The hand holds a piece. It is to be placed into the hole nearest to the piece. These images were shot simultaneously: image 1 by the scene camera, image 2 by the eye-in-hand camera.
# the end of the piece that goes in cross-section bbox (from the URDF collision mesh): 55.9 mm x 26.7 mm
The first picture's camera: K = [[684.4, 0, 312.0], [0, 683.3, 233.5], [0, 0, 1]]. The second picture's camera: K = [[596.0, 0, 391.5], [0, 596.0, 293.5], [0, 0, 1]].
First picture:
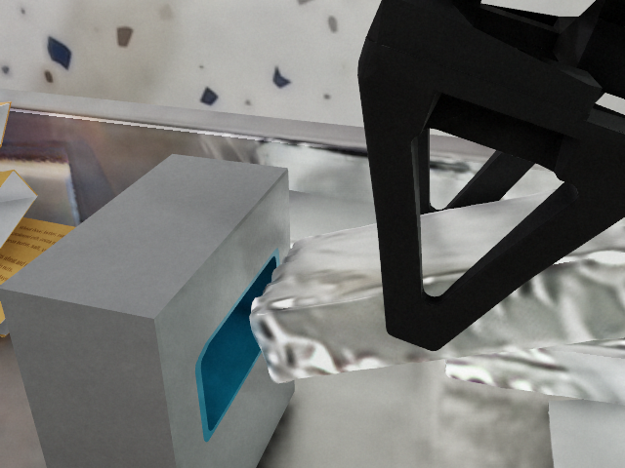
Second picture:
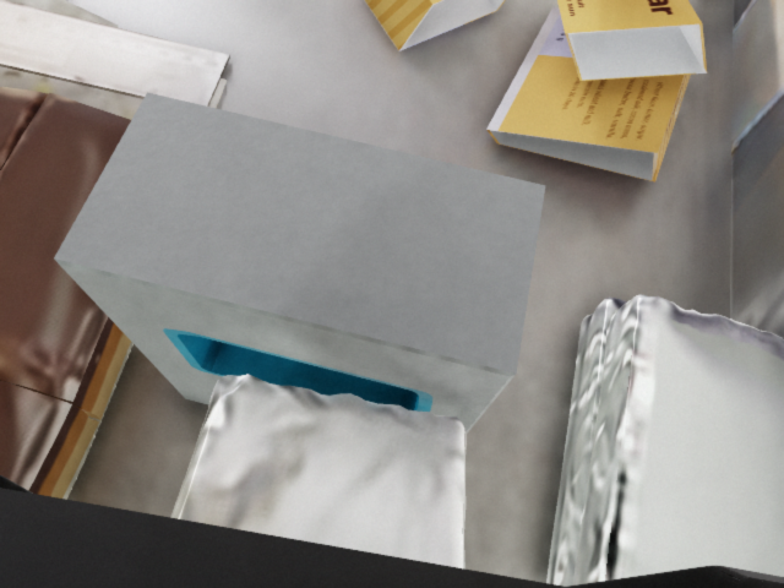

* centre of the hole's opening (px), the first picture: [245, 336]
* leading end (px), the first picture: [279, 305]
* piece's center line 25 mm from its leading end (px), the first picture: [353, 293]
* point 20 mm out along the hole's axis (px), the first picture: [305, 348]
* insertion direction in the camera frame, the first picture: [-0.95, -0.14, 0.27]
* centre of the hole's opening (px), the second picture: [301, 380]
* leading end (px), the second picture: [340, 415]
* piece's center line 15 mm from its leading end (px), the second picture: [329, 475]
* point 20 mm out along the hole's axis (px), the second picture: [276, 460]
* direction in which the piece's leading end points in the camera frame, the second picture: [0.10, -0.73, 0.68]
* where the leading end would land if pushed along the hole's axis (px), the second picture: [348, 386]
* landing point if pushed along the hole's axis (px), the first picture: [258, 301]

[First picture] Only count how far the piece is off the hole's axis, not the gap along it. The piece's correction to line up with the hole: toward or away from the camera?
Toward

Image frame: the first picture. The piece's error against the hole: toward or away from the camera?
Away

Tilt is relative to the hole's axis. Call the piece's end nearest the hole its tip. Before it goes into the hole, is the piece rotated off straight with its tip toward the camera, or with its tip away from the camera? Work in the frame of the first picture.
It's rotated with its tip away from the camera.

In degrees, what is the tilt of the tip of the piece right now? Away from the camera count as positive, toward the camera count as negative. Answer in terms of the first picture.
+6°

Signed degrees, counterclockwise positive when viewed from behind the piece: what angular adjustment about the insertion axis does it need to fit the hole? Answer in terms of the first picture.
+6

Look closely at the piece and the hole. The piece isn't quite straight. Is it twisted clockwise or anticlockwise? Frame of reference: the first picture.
clockwise

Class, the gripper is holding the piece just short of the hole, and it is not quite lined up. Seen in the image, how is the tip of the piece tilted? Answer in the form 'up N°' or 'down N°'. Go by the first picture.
down 18°

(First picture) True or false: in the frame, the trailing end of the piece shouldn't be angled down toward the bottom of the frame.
False
